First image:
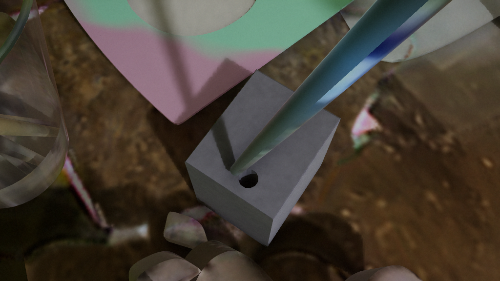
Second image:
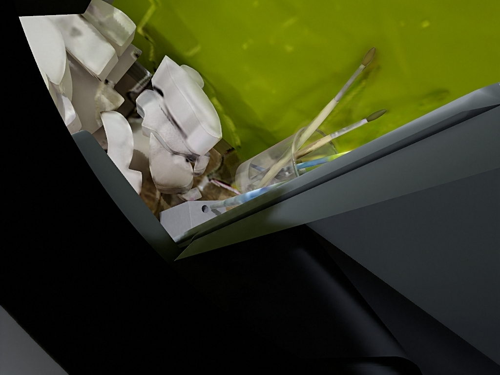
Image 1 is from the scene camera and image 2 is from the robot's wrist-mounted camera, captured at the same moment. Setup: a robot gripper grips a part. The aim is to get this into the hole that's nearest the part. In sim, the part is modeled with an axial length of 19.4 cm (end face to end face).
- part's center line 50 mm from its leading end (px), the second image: [239, 200]
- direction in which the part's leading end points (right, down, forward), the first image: [-0.29, 0.30, 0.91]
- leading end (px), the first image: [235, 170]
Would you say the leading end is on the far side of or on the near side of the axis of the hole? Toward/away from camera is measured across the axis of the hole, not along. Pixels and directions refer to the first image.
far side
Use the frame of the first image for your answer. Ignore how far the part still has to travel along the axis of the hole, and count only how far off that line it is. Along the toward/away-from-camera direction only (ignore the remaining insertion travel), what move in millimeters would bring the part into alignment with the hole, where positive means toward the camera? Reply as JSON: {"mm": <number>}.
{"mm": 1.6}
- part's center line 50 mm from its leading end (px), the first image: [299, 111]
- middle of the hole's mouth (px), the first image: [248, 178]
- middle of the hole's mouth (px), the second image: [205, 209]
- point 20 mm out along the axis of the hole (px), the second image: [221, 203]
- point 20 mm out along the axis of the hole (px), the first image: [248, 155]
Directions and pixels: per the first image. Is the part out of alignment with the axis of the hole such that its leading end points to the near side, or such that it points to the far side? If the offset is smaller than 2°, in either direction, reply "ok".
far side
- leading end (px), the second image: [212, 206]
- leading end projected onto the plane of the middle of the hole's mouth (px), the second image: [209, 207]
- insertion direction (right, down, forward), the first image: [-0.01, 0.39, 0.92]
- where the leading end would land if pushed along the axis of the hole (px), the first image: [235, 173]
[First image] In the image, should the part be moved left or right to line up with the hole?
Right
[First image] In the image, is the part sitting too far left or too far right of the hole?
Left
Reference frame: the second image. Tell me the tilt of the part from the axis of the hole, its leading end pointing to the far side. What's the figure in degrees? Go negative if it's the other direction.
17
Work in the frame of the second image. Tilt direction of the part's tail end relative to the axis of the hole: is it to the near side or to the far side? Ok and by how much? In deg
near side, 17°
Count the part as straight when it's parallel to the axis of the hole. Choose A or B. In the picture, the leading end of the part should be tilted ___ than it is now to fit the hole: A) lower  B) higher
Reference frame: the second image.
A
